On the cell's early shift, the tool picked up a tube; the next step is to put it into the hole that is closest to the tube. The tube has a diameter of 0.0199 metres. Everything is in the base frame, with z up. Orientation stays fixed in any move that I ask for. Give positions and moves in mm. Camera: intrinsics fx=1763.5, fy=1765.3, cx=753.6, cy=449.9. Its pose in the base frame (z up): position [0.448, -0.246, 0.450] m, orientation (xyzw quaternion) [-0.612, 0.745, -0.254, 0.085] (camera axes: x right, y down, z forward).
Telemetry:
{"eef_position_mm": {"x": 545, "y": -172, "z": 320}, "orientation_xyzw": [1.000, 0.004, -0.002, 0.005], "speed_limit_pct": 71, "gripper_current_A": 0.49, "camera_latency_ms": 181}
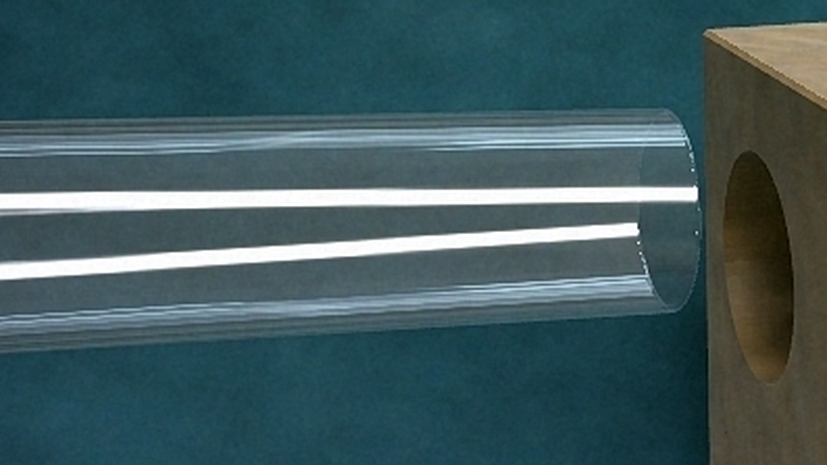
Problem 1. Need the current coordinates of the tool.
{"x": 545, "y": -172, "z": 320}
